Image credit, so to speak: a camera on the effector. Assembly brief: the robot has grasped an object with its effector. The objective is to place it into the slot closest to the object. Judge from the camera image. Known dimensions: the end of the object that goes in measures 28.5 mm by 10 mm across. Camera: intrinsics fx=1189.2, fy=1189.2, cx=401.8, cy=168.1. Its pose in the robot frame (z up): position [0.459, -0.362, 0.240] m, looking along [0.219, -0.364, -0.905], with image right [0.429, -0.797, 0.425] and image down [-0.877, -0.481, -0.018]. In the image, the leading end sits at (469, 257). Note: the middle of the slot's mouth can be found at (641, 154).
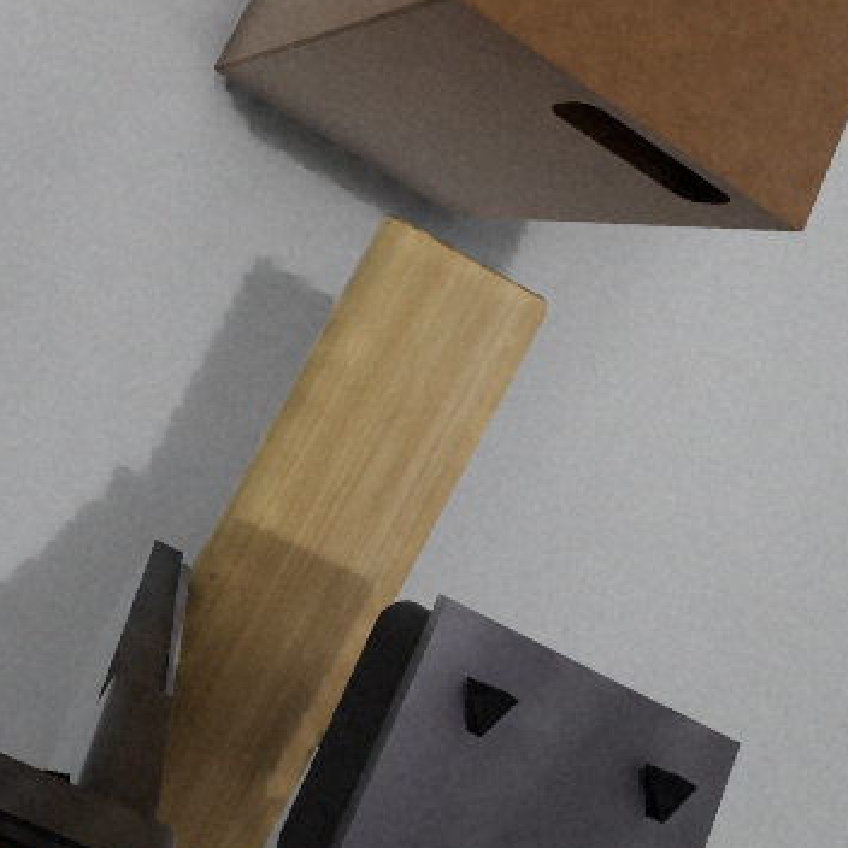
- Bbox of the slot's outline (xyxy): [552, 101, 730, 204]
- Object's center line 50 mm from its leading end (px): (307, 557)
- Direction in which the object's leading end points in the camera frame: [0.48, -0.87, 0.08]
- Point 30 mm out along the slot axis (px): (560, 340)
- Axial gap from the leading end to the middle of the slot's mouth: 23.4 mm
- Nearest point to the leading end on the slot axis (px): (578, 298)
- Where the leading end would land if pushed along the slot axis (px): (532, 121)
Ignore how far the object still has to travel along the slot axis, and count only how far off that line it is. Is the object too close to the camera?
No.
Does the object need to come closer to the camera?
Yes.
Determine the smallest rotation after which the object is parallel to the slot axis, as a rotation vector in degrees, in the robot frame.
[0, 9, -1]
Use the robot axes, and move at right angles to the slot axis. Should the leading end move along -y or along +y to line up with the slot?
-y
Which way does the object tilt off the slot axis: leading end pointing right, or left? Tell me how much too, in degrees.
Right, 3.7°
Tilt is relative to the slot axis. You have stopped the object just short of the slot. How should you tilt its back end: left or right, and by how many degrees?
Right, 3.7°
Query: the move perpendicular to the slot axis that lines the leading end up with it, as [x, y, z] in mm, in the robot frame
[0.0, -11.4, 14.1]
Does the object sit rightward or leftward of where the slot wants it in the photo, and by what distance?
Leftward, 16.9 mm
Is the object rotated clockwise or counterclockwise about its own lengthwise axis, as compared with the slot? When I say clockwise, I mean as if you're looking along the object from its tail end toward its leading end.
Counterclockwise
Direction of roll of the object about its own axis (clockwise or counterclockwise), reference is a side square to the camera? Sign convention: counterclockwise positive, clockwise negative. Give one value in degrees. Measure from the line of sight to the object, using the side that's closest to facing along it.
-15.6
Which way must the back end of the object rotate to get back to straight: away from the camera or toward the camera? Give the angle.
Toward the camera, 7.9°
